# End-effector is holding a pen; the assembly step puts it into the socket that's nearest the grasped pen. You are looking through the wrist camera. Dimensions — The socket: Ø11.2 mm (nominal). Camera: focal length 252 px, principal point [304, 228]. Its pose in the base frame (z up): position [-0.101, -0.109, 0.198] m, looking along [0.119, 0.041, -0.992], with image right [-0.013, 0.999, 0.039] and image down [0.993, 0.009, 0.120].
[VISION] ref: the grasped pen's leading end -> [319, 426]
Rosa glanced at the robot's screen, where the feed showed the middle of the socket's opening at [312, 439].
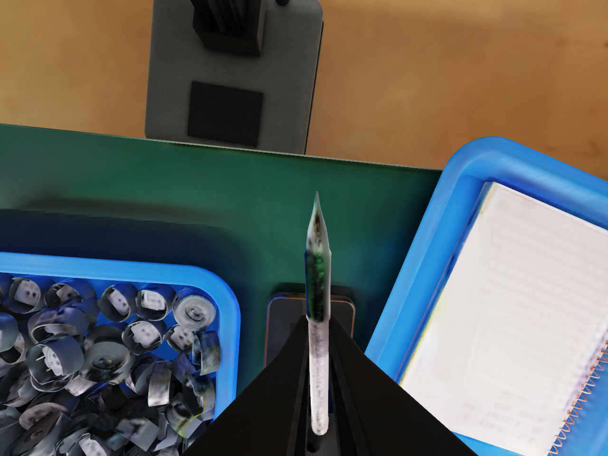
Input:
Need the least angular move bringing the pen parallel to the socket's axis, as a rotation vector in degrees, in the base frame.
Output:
[-3, 13, -6]
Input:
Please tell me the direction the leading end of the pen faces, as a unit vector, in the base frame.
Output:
[0.94, 0.06, -0.33]
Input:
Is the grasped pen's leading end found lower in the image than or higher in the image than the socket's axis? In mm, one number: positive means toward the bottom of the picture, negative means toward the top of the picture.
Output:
-3.5
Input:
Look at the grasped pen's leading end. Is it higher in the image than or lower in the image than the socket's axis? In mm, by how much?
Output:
Higher, 3.5 mm
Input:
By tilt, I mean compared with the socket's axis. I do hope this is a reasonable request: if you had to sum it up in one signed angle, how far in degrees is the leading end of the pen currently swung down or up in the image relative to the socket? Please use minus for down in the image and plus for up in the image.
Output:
-12°
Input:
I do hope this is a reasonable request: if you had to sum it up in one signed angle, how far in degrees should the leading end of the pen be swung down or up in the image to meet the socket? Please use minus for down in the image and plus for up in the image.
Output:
+12°
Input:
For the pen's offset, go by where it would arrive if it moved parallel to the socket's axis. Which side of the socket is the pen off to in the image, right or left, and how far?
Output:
Right, 2.9 mm
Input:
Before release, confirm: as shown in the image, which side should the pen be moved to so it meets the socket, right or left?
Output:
Left
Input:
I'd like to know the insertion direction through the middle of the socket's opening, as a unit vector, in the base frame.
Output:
[0.85, -0.06, -0.53]
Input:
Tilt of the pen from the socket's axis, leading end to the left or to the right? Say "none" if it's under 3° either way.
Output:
Right
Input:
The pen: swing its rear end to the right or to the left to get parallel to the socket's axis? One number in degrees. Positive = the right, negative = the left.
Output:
+7
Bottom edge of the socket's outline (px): [312, 452]
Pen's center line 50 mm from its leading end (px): [319, 366]
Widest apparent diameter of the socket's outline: 26 px
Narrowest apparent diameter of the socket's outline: 20 px
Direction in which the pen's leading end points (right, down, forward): [0.03, 0.90, 0.44]
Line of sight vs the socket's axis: 13°
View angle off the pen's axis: 26°
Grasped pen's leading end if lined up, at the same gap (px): [314, 435]
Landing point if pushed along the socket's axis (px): [317, 431]
